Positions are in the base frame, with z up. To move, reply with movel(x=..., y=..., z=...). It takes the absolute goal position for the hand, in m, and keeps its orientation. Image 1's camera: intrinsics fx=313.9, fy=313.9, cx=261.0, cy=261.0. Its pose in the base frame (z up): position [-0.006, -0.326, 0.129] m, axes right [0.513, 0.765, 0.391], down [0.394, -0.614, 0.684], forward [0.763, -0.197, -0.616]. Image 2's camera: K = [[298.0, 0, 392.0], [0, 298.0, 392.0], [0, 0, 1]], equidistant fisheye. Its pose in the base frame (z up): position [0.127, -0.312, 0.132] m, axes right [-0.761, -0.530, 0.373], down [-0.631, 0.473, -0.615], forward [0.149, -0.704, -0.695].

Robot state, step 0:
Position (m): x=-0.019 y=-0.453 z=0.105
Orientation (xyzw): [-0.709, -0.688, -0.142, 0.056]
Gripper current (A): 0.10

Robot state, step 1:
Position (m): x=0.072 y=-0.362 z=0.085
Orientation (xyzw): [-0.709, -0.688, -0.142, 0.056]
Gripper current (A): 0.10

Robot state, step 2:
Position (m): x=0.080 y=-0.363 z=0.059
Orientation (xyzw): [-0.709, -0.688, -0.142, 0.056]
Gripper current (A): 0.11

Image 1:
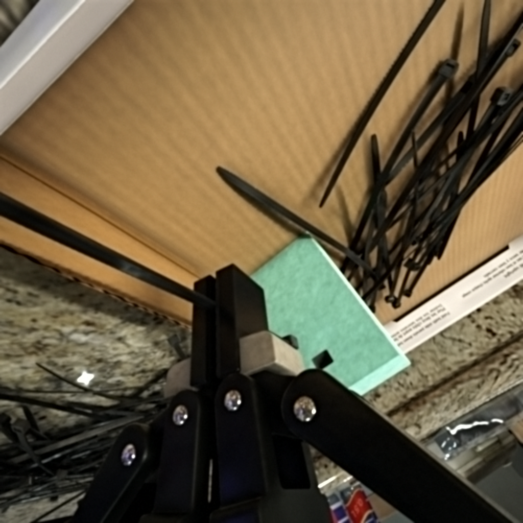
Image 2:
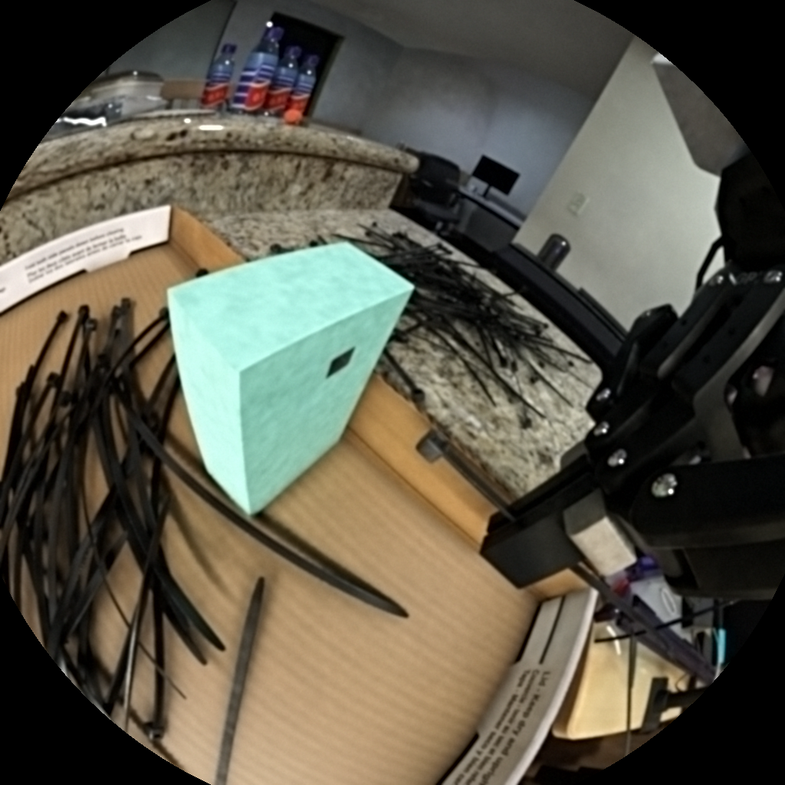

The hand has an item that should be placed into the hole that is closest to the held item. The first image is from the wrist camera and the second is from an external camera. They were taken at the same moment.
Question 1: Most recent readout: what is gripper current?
0.11 A

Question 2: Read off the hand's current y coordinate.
-0.363
